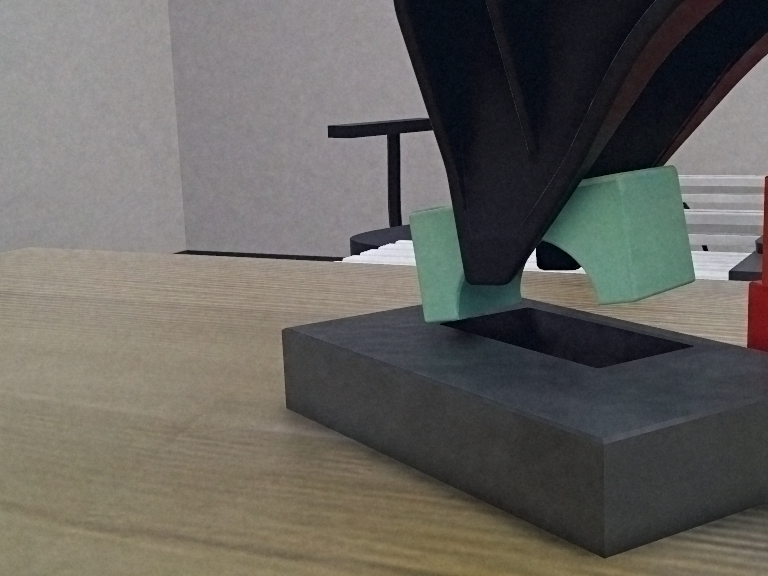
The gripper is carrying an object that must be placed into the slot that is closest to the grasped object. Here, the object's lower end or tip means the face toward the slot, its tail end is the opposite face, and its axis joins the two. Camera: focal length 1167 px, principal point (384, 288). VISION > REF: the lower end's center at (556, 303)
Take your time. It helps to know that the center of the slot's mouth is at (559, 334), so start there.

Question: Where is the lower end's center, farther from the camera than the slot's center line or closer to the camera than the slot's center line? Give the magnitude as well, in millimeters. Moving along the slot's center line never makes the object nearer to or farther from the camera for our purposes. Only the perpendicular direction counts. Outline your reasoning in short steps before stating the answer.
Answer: Lower end at (556, 303), slot at (559, 334)
Gap along the axis ≈ 9.0 mm
Pushed straight in, it lands at (557, 339)
Its miss has a component of 4.7 px closer to the camera
Scale that way ≈ 0.93 px/mm
Offset = 4.7 / 0.93 = 5.1 mm
Answer: 5.1 mm closer

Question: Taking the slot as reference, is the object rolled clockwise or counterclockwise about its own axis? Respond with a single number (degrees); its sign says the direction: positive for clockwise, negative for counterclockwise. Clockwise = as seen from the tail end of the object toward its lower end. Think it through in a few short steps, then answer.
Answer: Across its lower end, its midline runs from (458, 313) to (669, 291)
Matched to the slot, that would run from (483, 307) to (644, 298)
So it's rolled about 18° counterclockwise
Answer: -18

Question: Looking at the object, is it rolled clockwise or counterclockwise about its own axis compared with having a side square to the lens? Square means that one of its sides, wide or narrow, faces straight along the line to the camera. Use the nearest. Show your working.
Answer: Across its lower end, its midline runs from (458, 313) to (669, 291)
Square to the camera, that would run from (435, 323) to (681, 283)
So it's rolled about 32° clockwise
Answer: clockwise

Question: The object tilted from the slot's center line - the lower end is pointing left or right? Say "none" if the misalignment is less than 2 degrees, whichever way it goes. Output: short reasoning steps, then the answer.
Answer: Lower end at (556, 303)
10 mm back along its center line: (550, 263)
If it were straight, that would be at (556, 263)
The difference has a component of 6.1 px left
At about 4.14 px/mm, that's 6.1 / 4.14 = 1.5 mm
Its tail end leans asin(1.5 / 10) = 9° that way, so its lower end points right
Answer: right

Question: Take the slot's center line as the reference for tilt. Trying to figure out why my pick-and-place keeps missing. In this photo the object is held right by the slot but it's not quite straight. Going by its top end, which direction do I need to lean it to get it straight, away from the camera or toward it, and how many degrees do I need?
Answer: Toward the camera, 7°

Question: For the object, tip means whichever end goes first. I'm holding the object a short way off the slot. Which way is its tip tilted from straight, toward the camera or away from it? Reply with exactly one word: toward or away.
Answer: toward

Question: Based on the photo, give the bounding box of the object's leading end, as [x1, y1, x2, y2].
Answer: [423, 282, 697, 323]

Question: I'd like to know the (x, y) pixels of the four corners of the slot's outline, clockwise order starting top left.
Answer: (437, 323), (528, 307), (695, 346), (597, 368)

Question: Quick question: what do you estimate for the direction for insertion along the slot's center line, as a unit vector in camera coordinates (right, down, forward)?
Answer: [0.04, 0.98, 0.19]
